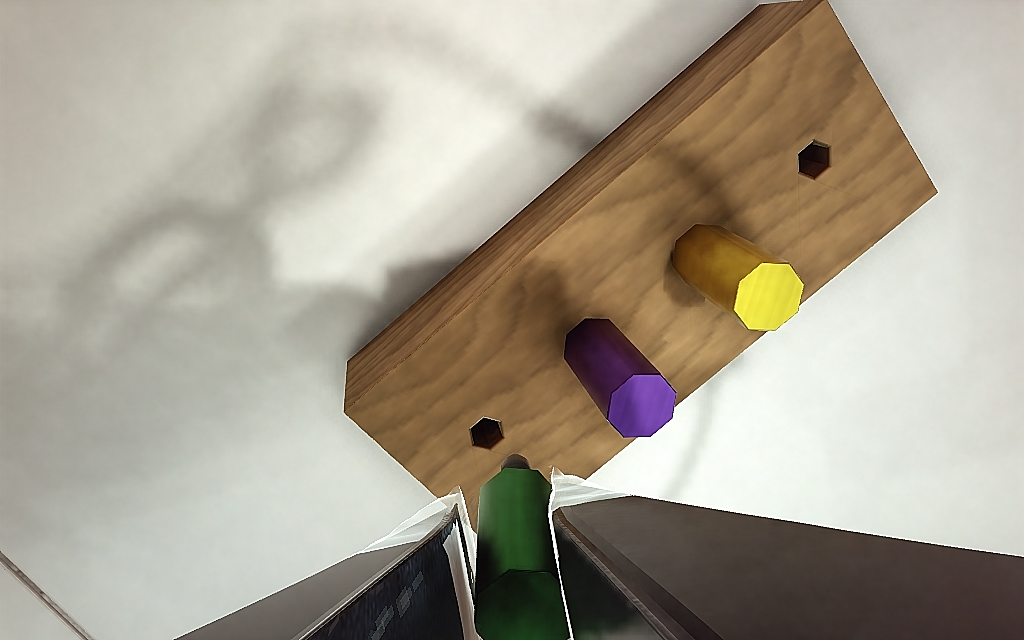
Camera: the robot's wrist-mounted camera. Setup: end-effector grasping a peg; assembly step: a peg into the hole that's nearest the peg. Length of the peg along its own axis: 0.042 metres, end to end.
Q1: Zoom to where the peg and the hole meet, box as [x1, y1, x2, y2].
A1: [340, 250, 690, 600]
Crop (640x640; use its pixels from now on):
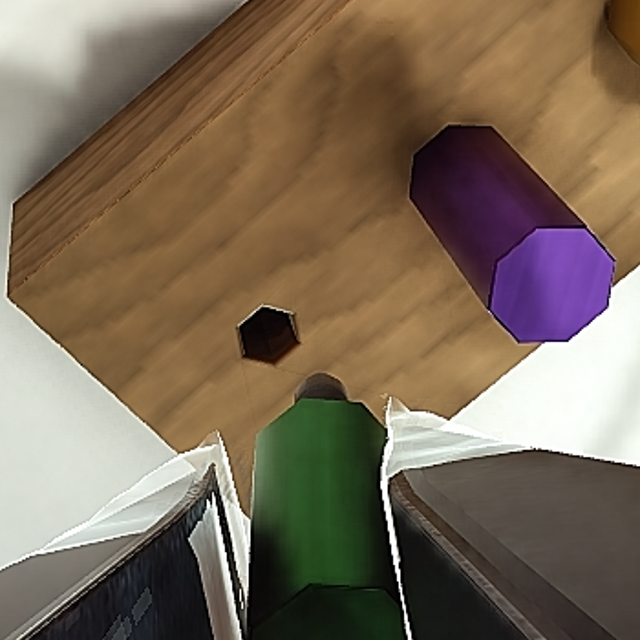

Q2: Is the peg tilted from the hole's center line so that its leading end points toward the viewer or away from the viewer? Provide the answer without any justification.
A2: Away

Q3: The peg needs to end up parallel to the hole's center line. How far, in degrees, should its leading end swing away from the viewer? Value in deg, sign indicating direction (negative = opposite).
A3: -8.2

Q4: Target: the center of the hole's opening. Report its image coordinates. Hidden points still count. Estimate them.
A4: (268, 336)

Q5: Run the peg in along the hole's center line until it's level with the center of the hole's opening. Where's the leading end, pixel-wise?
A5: (283, 275)

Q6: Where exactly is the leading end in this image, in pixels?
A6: (319, 380)

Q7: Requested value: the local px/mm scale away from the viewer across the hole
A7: 8.5

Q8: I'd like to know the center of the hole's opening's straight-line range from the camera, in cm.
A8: 14.8 cm

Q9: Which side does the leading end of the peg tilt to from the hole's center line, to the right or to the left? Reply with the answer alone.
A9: Right

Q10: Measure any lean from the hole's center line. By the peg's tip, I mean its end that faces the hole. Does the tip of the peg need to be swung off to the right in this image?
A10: No.

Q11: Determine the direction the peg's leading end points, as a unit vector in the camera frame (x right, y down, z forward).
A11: [-0.02, -0.23, 0.97]

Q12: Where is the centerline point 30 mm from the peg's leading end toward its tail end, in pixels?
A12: (331, 561)

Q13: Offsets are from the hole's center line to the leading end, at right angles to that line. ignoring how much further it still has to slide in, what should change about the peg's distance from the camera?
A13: make it farther

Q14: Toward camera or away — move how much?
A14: 6.2 mm away from the camera.

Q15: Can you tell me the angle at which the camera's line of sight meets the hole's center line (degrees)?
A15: 28.9°
